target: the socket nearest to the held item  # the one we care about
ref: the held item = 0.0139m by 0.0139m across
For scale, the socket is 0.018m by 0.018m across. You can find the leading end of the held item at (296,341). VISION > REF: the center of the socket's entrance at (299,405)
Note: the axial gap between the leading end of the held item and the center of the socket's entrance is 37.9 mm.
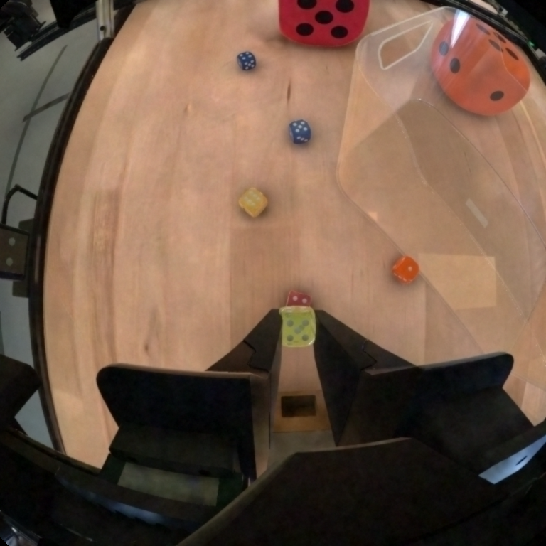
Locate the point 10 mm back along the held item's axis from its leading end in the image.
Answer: (296,318)
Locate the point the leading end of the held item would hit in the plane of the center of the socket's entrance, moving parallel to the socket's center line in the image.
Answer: (296,412)
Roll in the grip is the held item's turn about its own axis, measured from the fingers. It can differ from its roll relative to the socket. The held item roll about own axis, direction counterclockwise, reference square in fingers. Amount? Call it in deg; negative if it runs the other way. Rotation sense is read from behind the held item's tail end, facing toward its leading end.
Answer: -1
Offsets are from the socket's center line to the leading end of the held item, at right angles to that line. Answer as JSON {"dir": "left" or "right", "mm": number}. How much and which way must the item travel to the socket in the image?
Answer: {"dir": "right", "mm": 1}
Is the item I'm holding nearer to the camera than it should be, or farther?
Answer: It's nearer than it should be.
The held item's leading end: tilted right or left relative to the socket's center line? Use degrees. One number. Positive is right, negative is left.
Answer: -1
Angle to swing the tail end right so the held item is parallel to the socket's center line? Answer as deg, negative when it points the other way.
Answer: -1
